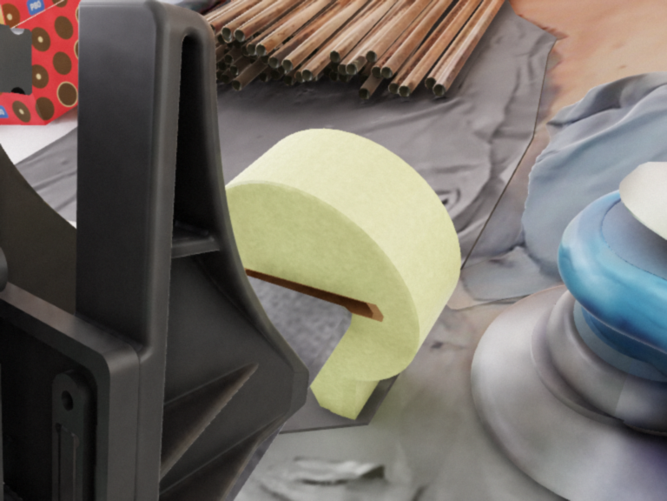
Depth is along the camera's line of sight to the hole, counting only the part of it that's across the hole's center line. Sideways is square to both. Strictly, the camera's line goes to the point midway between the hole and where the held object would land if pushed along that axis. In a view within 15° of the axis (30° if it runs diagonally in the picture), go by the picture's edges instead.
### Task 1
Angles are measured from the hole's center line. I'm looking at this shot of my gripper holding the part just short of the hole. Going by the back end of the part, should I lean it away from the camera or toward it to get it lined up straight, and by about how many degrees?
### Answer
Toward the camera, 5°
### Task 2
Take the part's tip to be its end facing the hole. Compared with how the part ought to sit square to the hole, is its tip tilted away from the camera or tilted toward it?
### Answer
Toward it
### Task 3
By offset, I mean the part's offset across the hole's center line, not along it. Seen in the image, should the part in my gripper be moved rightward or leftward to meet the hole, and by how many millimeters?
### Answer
Rightward, 4 mm
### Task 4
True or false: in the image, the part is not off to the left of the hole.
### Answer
False
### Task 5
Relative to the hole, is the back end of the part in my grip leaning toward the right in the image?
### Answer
Yes
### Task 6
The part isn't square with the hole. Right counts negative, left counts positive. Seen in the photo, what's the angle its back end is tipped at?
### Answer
-3°
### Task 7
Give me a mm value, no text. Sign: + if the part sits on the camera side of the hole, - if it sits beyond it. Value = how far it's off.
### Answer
5
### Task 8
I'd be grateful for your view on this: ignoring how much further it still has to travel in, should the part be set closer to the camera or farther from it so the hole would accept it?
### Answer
farther
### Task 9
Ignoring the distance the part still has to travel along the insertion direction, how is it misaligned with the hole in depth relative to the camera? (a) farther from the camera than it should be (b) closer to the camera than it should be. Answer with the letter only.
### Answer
b
